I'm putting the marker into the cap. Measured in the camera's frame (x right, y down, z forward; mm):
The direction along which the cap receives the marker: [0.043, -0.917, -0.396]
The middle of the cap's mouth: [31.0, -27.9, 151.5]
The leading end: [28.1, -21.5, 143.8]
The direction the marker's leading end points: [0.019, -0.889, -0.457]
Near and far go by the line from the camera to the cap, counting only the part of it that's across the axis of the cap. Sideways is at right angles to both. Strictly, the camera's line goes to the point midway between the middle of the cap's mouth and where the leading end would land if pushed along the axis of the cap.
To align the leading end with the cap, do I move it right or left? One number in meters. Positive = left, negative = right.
-0.001
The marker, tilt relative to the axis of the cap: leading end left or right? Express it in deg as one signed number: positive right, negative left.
-0.5
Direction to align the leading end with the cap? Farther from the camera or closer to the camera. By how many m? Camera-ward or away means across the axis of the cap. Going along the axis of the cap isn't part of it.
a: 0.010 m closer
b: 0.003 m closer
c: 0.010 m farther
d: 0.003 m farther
c
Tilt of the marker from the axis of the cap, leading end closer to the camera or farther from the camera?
closer
